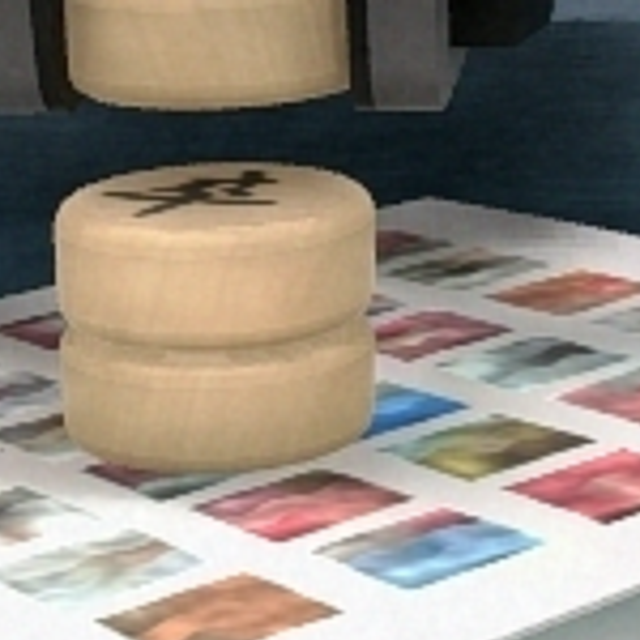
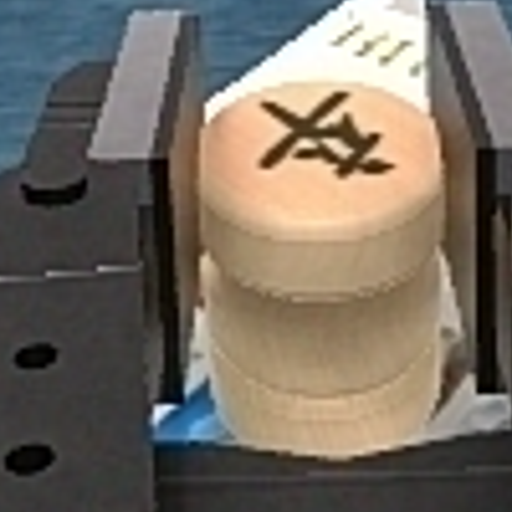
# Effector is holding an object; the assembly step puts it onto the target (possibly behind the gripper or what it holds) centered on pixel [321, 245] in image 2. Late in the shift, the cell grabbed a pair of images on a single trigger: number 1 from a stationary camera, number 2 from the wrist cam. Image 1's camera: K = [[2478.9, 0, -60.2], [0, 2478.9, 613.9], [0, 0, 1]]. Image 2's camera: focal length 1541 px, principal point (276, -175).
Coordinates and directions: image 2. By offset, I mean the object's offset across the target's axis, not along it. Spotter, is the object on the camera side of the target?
Yes
